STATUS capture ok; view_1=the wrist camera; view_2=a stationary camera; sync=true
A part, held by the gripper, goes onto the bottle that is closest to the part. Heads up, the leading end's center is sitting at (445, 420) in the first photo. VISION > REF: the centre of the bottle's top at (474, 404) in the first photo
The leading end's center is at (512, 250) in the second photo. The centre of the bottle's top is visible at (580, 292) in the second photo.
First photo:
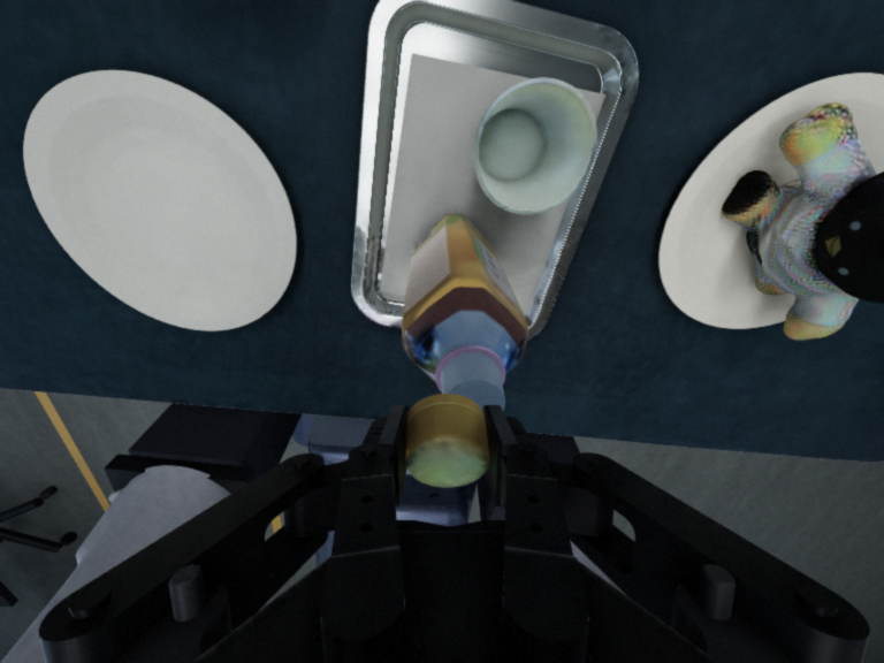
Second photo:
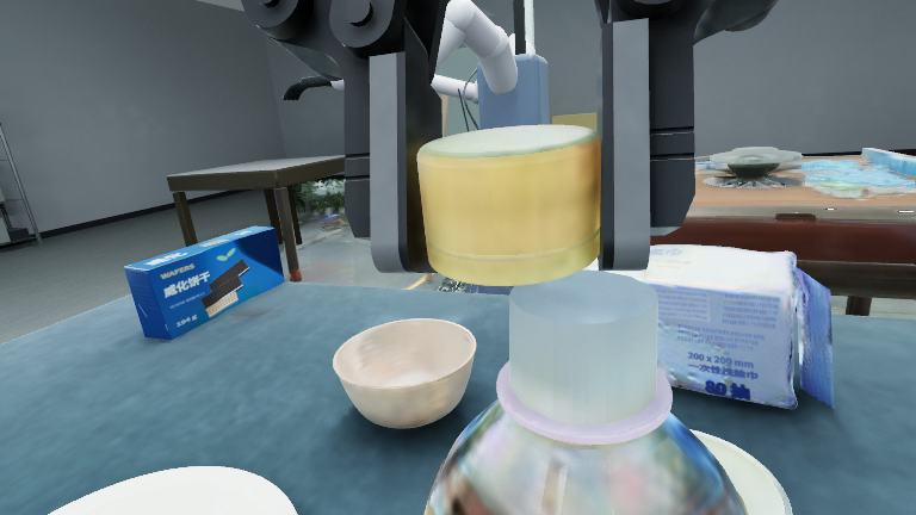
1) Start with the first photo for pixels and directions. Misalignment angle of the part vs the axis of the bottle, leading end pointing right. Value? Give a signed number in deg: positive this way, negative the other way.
0

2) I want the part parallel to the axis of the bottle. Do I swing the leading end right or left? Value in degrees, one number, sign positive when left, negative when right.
0

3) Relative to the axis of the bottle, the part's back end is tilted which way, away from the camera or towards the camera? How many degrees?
away, 5°

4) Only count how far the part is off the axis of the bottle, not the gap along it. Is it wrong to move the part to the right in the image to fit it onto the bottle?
No

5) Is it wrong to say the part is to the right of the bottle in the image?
Yes
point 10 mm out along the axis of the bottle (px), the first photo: (476, 421)
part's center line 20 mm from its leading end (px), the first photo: (446, 462)
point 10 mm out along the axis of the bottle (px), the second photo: (580, 242)
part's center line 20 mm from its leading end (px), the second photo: (505, 143)
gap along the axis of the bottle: 9 mm
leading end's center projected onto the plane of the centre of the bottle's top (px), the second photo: (514, 293)
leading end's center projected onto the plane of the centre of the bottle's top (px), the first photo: (445, 406)
